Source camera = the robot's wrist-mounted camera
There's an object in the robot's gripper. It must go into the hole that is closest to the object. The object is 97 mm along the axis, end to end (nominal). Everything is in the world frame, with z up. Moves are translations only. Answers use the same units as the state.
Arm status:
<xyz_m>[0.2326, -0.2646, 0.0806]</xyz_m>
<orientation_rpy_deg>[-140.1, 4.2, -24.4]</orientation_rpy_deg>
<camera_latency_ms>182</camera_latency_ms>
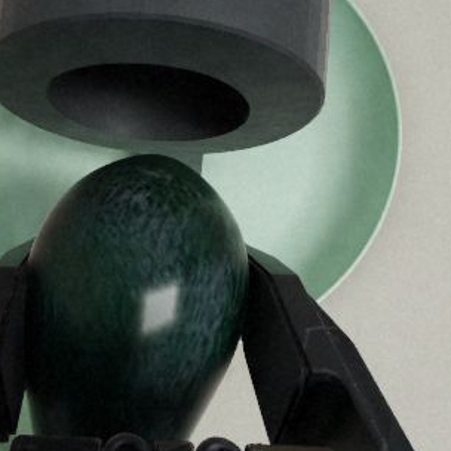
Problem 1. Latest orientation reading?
[-140.1, 4.2, -24.4]
